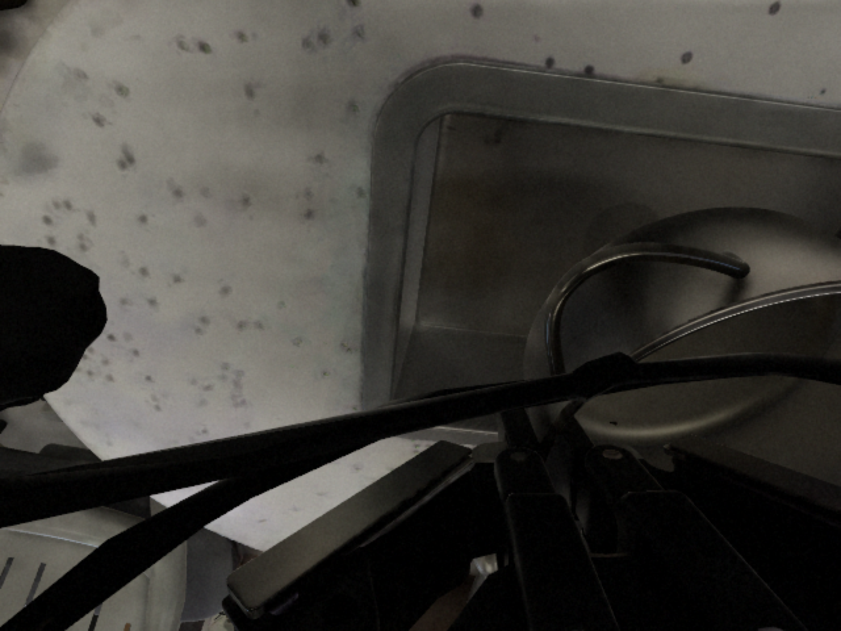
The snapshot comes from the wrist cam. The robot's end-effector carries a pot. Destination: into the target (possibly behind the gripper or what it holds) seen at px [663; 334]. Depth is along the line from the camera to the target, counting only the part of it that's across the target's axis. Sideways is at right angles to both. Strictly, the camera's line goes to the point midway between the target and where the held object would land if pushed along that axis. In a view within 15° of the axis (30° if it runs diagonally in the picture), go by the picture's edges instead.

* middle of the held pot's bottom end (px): (669, 336)
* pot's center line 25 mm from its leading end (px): (698, 381)
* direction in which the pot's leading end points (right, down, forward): [0.00, -0.59, 0.81]
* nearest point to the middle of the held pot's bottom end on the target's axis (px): (672, 351)
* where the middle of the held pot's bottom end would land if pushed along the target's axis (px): (661, 320)
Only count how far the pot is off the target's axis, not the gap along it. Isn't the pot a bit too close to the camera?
Yes
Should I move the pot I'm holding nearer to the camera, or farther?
I should move it farther.
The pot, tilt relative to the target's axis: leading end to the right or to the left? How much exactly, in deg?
4.1° left
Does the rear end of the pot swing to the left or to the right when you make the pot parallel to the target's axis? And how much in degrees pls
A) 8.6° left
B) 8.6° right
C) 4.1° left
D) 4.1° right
C
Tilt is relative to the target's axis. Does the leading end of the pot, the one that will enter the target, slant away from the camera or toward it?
away
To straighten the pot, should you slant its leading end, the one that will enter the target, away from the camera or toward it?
toward
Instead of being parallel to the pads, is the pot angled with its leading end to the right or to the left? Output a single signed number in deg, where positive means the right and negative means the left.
-0.5
